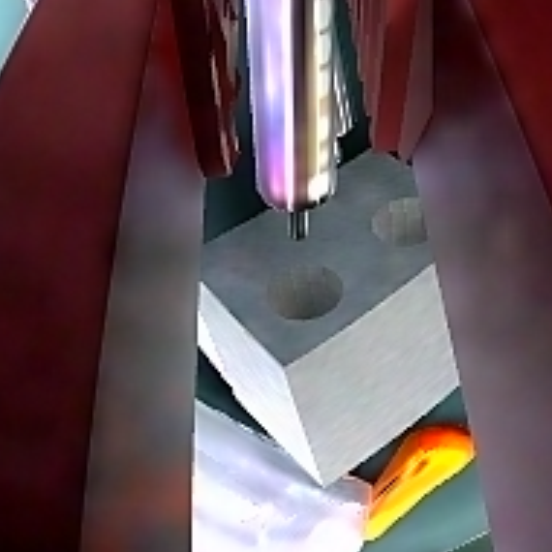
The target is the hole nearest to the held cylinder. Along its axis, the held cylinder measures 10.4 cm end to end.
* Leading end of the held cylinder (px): (297, 235)
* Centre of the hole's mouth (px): (304, 291)
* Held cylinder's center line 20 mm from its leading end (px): (293, 139)
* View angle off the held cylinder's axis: 44.1°
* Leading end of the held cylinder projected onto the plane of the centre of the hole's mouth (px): (307, 280)

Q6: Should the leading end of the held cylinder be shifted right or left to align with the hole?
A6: Left

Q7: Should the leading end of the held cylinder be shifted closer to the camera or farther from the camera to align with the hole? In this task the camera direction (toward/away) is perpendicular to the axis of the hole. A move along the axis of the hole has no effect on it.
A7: Closer

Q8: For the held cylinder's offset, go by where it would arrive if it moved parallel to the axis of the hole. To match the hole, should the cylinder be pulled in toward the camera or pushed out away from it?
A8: Pulled in

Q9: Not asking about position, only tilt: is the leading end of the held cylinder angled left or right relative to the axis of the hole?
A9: Left

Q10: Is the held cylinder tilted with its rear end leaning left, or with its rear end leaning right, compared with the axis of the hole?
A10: Right
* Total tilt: 6.0°
